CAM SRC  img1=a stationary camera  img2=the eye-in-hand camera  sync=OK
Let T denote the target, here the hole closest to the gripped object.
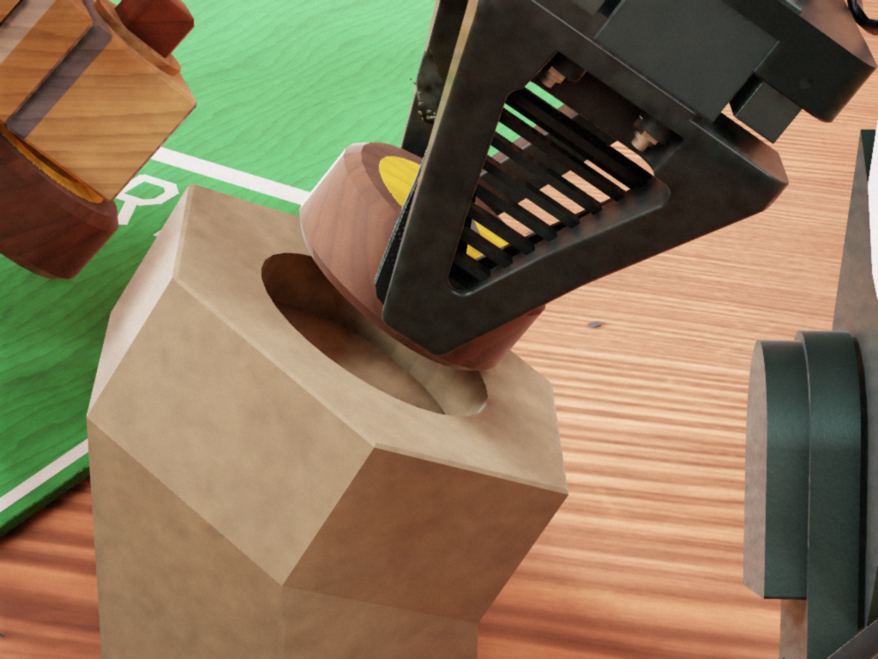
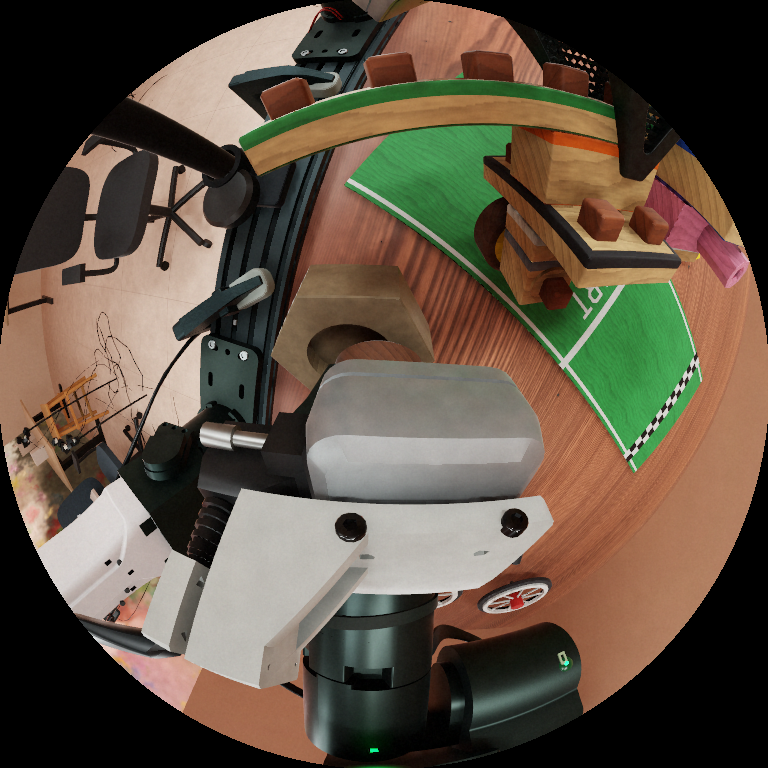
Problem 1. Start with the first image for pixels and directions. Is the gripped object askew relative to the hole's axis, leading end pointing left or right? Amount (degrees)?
6° left

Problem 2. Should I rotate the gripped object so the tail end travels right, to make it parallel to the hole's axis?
no

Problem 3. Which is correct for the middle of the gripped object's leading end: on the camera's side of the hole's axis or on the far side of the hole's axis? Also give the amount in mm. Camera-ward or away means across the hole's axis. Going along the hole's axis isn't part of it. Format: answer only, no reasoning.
17.6 mm to the far side

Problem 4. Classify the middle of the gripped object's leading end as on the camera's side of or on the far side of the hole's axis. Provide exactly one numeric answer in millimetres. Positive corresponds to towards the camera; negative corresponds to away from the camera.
-17.6
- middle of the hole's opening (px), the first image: (375, 332)
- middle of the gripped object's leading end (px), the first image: (393, 291)
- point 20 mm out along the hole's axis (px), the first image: (428, 253)
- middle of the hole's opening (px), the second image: (350, 358)
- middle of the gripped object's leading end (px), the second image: (379, 366)
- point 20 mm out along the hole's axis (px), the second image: (347, 385)
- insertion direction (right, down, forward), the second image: [0.01, -0.80, 0.61]
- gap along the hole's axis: 3.4 mm
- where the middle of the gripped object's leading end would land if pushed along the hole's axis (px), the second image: (379, 361)
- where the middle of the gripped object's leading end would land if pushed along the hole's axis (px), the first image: (385, 304)

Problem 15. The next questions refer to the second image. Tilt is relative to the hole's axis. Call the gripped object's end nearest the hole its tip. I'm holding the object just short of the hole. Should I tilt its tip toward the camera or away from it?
Away from the camera.

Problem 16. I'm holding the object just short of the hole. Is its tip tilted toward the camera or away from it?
Toward the camera.
